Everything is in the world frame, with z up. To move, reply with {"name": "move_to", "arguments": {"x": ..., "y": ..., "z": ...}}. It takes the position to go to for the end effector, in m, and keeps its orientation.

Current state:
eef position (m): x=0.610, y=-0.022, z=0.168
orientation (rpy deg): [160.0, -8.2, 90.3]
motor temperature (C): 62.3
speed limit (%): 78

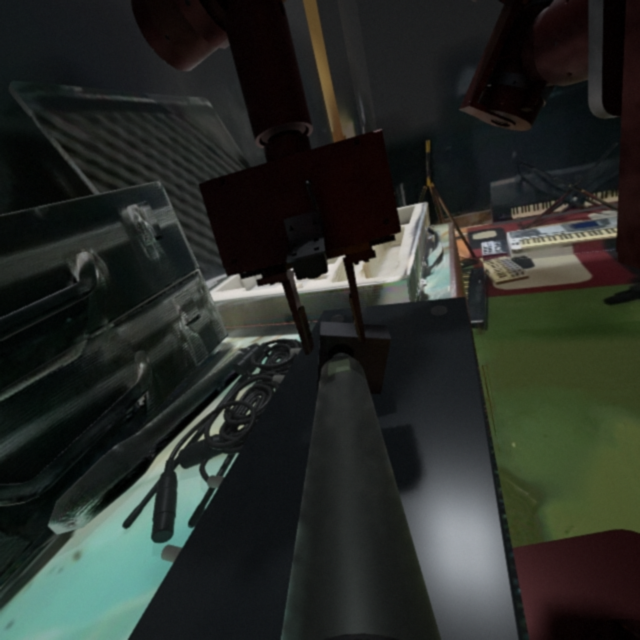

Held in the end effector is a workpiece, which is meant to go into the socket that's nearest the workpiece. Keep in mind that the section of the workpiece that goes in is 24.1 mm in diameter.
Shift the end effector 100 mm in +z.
{"name": "move_to", "arguments": {"x": 0.610, "y": -0.022, "z": 0.268}}

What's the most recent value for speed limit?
78%
